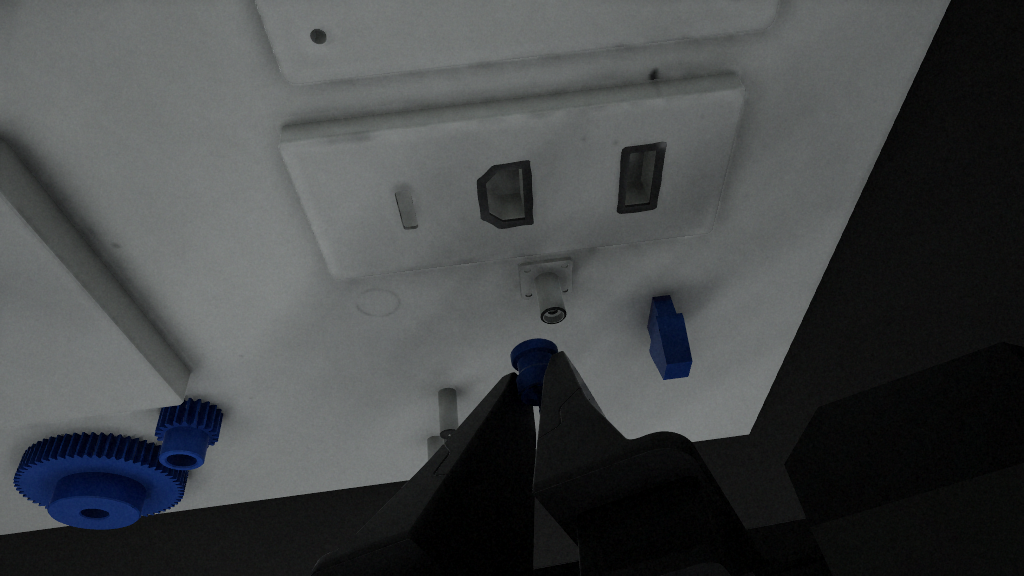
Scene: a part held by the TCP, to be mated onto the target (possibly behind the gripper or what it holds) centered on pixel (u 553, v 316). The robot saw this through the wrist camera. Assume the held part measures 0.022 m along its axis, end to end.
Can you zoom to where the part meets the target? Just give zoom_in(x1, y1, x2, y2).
zoom_in(460, 290, 590, 420)
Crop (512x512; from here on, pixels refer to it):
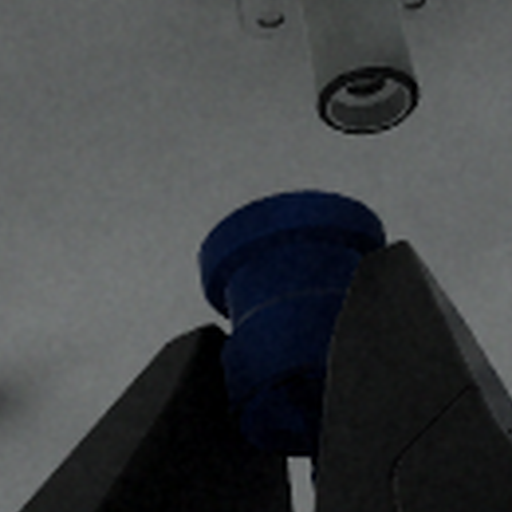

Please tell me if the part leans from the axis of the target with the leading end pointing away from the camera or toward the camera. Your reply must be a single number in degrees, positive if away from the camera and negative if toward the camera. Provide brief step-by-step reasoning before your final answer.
If it were straight, the part would be seen about 55° from end-on
It's seen about 56° from end-on
Its rear end leans 56 - 55 = 1° away from the camera, so its leading end points toward the camera
Final answer: -1

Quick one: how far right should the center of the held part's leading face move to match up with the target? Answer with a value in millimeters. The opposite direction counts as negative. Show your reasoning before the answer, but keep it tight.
Leading end at x=290, y=242, target at x=369, y=105
Gap along the axis ≈ 14.5 mm
Pushed straight on, it lands at x=265, y=95
Its miss has a component of 99.9 px left
Scale that way ≈ 12.43 px/mm
Offset = 99.9 / 12.43 = 8.0 mm
Final answer: 8.0

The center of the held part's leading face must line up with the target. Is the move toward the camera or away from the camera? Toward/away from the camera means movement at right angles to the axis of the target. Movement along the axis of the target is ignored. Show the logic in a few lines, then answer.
Leading end at x=290, y=242, target at x=369, y=105
Gap along the axis ≈ 14.5 mm
Pushed straight on, it lands at x=265, y=95
Its miss has a component of 28.2 px toward the camera
Scale that way ≈ 7.58 px/mm
Offset = 28.2 / 7.58 = 3.7 mm
Final answer: Away
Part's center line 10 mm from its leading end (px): x=312, y=354
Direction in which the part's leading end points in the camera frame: [-0.14, -0.76, 0.64]
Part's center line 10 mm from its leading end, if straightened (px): x=308, y=353
